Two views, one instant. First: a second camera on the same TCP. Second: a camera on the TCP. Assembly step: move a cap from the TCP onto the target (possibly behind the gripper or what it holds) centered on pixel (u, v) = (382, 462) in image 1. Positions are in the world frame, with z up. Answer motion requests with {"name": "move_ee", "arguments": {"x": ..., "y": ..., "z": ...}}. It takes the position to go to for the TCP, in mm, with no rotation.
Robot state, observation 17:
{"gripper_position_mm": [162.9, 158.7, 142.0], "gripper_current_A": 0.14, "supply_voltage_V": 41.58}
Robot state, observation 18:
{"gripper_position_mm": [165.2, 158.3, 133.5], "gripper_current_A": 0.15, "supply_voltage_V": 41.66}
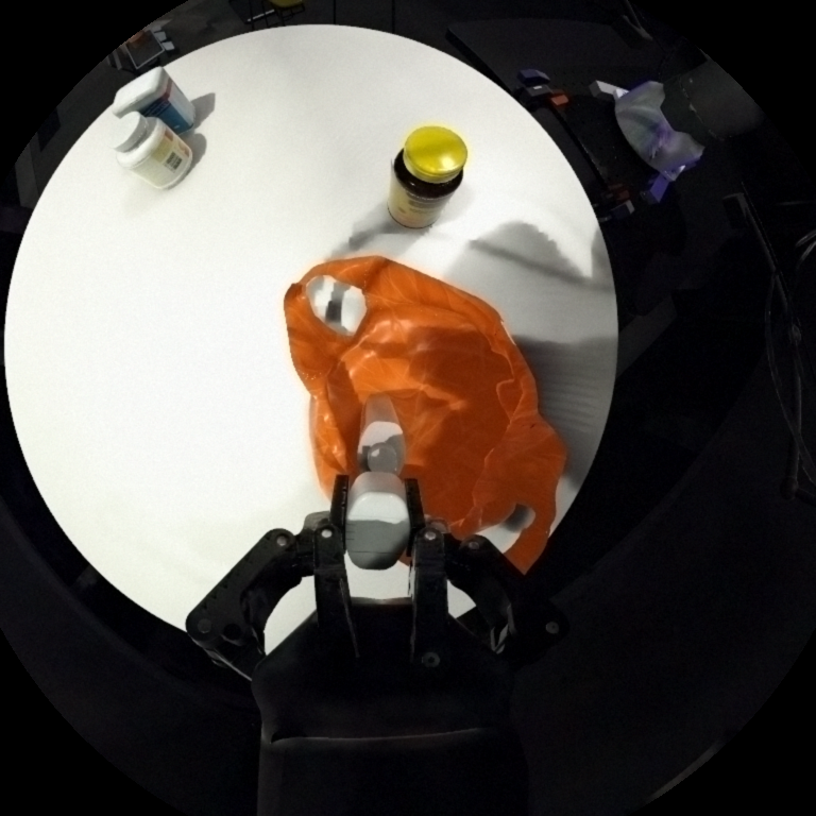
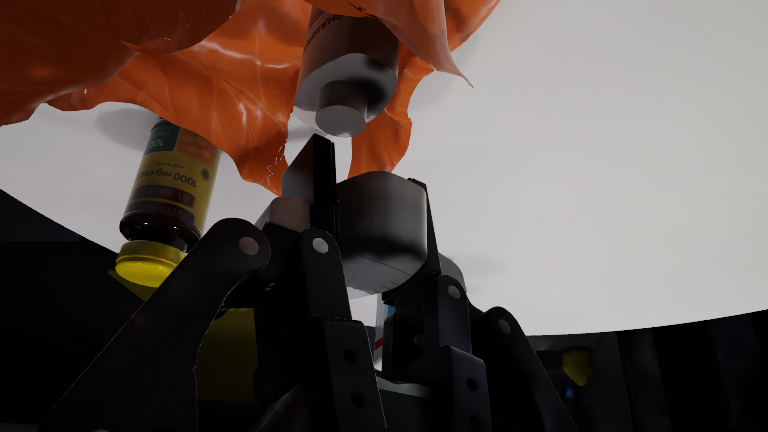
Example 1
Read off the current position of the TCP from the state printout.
[165.2, 158.3, 133.5]
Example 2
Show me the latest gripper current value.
0.15 A
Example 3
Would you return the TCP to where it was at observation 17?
{"name": "move_ee", "arguments": {"x": 162.9, "y": 158.7, "z": 142.0}}
